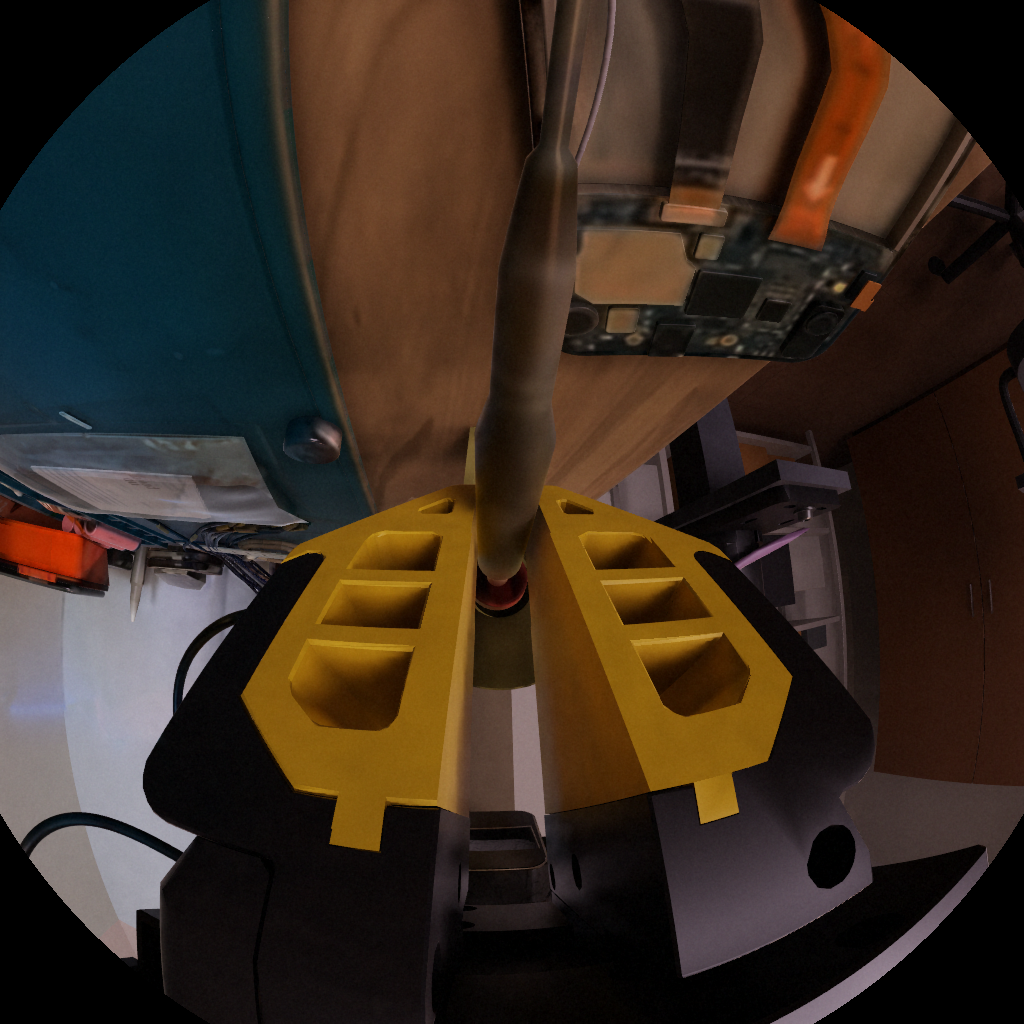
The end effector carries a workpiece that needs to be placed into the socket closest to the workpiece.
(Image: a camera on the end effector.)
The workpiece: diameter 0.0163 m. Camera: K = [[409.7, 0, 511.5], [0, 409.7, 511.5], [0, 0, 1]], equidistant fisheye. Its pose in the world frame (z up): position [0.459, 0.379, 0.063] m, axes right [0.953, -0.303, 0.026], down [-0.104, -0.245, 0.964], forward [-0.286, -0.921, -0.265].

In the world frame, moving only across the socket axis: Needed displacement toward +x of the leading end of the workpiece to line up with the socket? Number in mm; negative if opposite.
0
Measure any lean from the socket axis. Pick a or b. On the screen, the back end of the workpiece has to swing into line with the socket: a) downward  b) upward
a
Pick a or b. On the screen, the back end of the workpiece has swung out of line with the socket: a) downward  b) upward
b
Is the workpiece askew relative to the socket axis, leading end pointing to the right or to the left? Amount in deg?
Left, 5 degrees
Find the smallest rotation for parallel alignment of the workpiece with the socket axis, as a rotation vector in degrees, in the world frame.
[9, -3, 6]
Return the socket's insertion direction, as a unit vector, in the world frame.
[-0.28, -0.96, 0.00]
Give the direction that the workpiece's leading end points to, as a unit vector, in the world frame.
[-0.37, -0.91, 0.17]
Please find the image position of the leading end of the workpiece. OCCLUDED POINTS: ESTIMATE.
[496, 582]
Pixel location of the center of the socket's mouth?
[498, 582]
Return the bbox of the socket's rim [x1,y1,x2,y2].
[464, 549, 533, 617]
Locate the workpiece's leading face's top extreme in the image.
[496, 555]
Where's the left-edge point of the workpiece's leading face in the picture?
[467, 581]
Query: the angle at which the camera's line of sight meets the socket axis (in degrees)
6 degrees
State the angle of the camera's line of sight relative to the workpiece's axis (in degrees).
15 degrees
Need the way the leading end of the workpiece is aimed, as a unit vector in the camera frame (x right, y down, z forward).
[-0.07, 0.43, 0.90]
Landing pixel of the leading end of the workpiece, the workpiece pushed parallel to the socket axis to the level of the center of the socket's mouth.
[497, 583]
